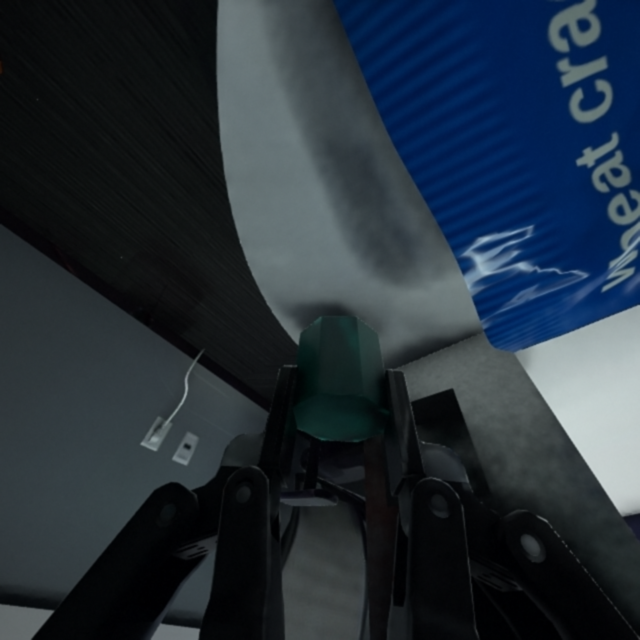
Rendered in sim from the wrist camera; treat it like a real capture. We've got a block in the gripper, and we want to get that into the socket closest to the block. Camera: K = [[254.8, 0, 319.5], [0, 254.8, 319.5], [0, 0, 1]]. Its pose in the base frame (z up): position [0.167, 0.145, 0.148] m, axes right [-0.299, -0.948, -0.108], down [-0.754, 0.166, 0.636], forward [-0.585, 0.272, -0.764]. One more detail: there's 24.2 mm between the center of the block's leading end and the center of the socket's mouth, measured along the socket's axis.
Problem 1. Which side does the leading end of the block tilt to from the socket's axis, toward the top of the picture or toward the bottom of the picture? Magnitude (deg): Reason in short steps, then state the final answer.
Leading end at (366, 394)
30 mm back along its center line: (319, 366)
If it were straight, that would be at (325, 358)
The difference has a component of 9.4 px toward the bottom of the picture
At about 2.41 px/mm, that's 9.4 / 2.41 = 3.9 mm
Its back end leans asin(3.9 / 30) = 7° that way, so its leading end points toward the top of the picture
So: 7° up
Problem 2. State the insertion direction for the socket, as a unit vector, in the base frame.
[-0.91, -0.41, 0.00]
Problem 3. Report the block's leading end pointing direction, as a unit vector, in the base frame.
[-0.86, -0.50, -0.08]
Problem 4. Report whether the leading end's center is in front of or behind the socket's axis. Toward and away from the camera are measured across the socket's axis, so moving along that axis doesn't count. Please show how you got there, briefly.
Leading end at (366, 394), socket at (422, 444)
Gap along the axis ≈ 24.2 mm
Pushed straight in, it lands at (394, 418)
Its miss has a component of 37.5 px away from the viewer
Scale that way ≈ 1.92 px/mm
Offset = 37.5 / 1.92 = 19.5 mm
So: Behind
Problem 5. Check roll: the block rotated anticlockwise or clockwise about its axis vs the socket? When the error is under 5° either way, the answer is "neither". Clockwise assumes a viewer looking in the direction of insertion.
neither
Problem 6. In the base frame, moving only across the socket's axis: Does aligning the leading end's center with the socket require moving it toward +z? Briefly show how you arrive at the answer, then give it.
Move toward the bottom of the picture ≈ 1.0 mm, along [-0.32, 0.71, 0.63]
Move away from the viewer ≈ -19.5 mm, along [-0.26, 0.58, -0.77]
z: 1.0 × 0.63 + -19.5 × -0.77 = 15.6 mm
So: Yes
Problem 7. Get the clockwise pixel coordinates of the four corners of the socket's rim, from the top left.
(378, 412), (452, 387), (492, 496), (386, 509)
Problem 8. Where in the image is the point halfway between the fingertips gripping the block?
(340, 377)
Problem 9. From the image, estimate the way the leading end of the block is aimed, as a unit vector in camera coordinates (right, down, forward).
[0.74, 0.52, 0.43]
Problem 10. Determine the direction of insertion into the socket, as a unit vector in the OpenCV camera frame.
[0.66, 0.62, 0.42]
